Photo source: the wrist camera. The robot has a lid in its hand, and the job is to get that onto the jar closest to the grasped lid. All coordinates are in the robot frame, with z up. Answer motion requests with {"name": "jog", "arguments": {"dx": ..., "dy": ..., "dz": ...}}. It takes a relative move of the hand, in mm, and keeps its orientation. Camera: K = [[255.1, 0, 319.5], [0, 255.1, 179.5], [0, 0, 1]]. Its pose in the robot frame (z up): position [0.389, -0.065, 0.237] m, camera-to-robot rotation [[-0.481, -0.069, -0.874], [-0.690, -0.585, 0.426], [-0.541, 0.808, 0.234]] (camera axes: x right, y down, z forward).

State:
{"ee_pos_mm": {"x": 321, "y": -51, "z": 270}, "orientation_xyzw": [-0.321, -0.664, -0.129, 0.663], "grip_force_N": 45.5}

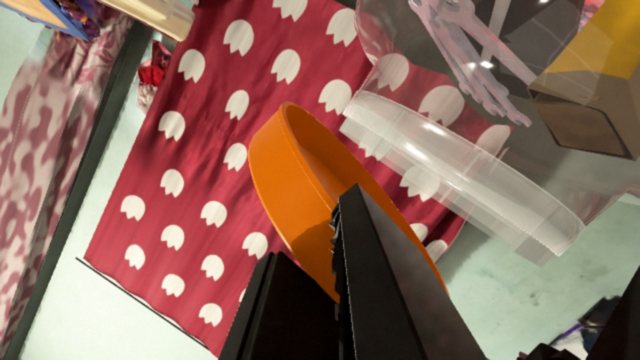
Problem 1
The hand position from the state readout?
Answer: {"x": 321, "y": -51, "z": 270}
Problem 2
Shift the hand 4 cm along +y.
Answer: {"name": "jog", "arguments": {"dx": 0, "dy": 40, "dz": 0}}
